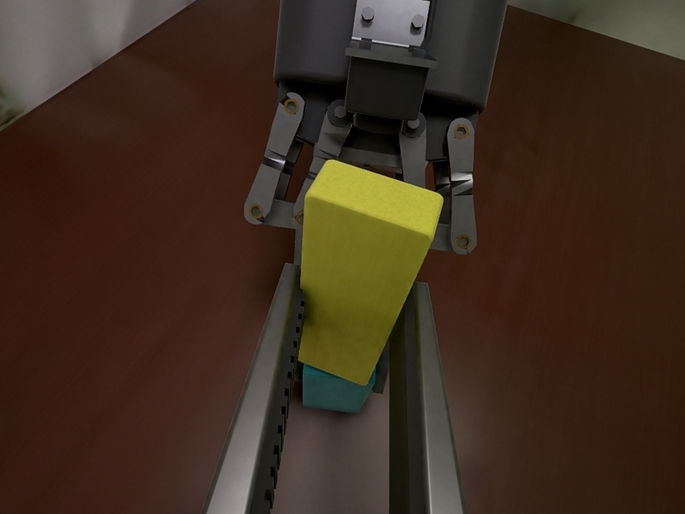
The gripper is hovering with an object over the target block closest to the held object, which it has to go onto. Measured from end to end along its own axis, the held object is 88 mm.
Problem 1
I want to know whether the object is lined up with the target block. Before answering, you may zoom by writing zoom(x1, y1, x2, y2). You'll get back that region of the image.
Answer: zoom(190, 170, 490, 470)
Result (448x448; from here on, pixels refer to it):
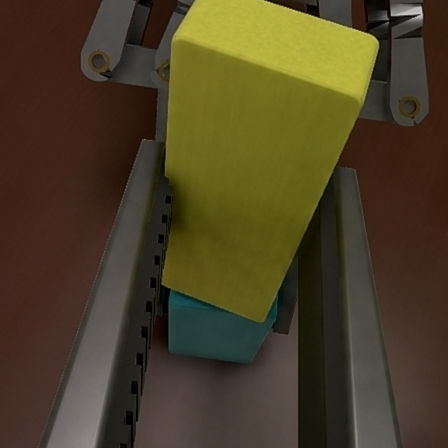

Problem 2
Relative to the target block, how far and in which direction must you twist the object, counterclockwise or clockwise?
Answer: Twist it 14° counterclockwise.

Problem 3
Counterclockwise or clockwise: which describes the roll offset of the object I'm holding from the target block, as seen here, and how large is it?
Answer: Clockwise, 14°.

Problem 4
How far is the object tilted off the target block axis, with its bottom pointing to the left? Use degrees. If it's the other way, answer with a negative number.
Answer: +1

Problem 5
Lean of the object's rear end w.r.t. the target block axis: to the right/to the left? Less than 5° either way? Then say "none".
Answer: none

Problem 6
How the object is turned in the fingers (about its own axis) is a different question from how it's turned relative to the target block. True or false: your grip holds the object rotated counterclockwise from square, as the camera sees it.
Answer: False

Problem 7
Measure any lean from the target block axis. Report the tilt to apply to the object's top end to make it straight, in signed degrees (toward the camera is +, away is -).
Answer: +6°
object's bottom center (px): (218, 281)
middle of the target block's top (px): (225, 284)
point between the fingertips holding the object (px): (242, 192)
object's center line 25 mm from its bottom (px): (229, 237)
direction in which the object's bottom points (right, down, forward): [-0.11, 0.60, 0.79]
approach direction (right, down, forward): [-0.08, 0.53, 0.85]
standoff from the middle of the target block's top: 2 mm
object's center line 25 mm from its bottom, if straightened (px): (226, 247)
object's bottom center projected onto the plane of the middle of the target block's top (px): (218, 284)
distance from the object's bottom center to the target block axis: 2 mm
